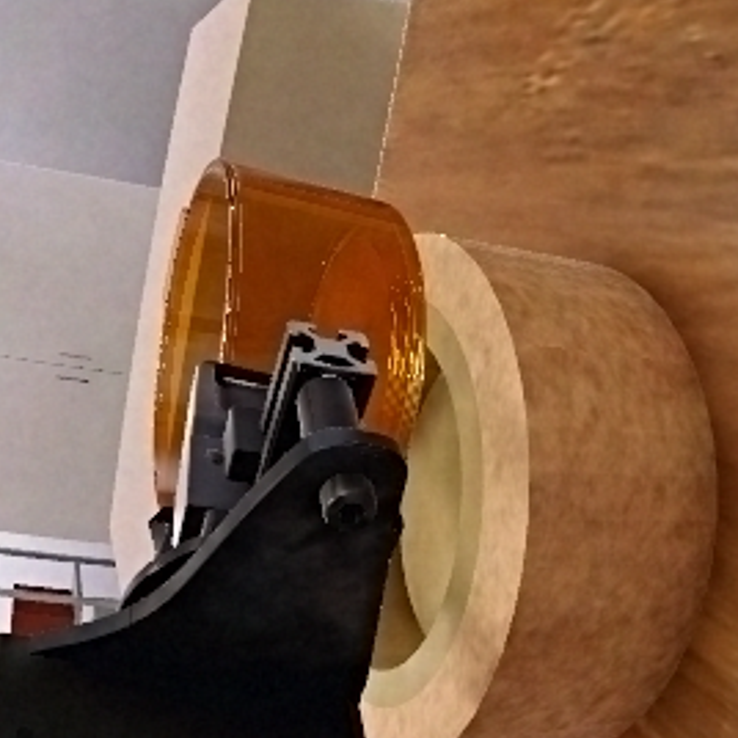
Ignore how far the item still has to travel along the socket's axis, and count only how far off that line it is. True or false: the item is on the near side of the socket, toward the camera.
True
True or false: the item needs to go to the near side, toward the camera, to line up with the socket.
False
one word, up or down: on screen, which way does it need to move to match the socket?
down
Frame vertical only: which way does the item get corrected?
Toward the bottom
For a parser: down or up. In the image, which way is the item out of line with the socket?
up
